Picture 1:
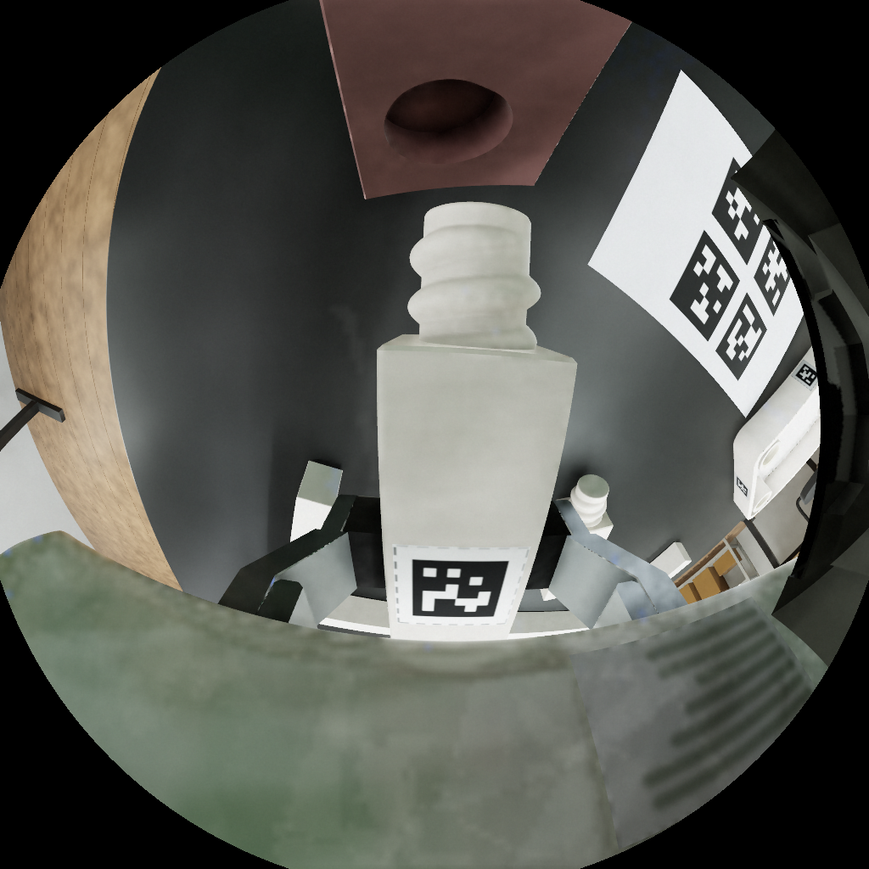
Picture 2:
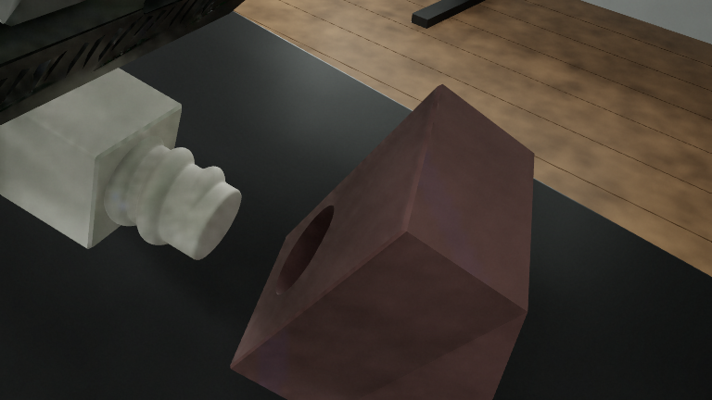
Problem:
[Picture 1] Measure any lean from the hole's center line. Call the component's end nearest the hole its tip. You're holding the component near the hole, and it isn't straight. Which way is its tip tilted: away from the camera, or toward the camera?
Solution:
toward
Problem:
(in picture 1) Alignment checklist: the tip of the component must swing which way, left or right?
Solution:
left
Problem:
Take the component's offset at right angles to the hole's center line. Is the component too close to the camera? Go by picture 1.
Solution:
No.
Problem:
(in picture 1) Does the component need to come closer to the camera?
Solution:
Yes.
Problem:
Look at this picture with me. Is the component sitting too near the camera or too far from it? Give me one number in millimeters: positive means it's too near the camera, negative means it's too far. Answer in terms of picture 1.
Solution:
-8.2 mm
